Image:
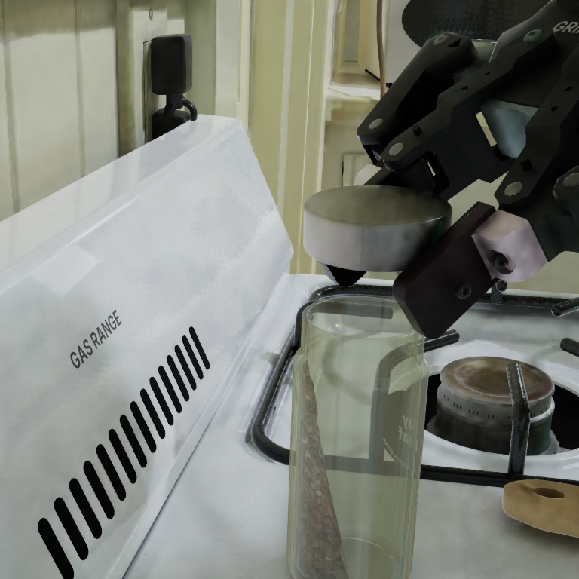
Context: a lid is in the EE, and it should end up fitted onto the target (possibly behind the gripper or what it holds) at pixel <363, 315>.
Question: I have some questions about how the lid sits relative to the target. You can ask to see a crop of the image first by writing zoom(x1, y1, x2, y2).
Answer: zoom(270, 110, 540, 380)
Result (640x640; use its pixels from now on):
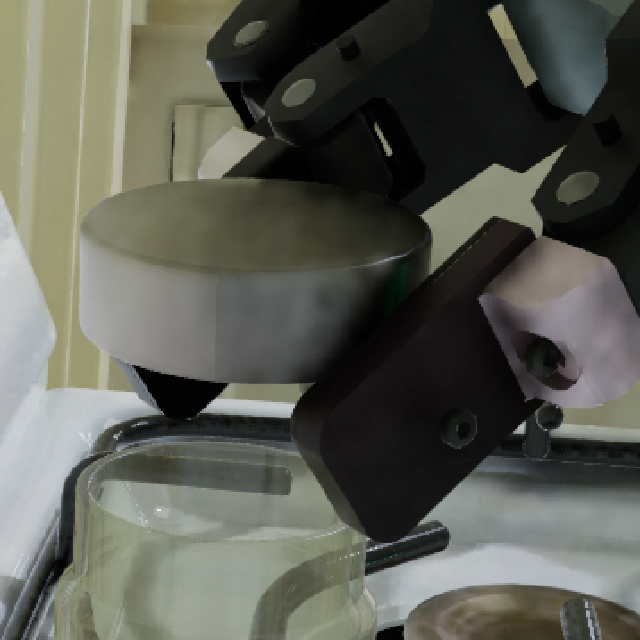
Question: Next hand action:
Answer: Swing the lid's rear end 2° away from the camera, pivoting on its leading end. Shift the lid 2.6 mm left and 1.8 mm toward the camera. Then slide it straight on.
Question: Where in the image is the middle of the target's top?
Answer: [222, 488]
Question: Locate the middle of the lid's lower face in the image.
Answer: [251, 327]
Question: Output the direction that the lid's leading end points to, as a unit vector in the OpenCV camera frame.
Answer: [0.00, 0.93, 0.36]
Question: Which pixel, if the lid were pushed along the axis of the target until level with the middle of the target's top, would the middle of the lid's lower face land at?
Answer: [242, 484]
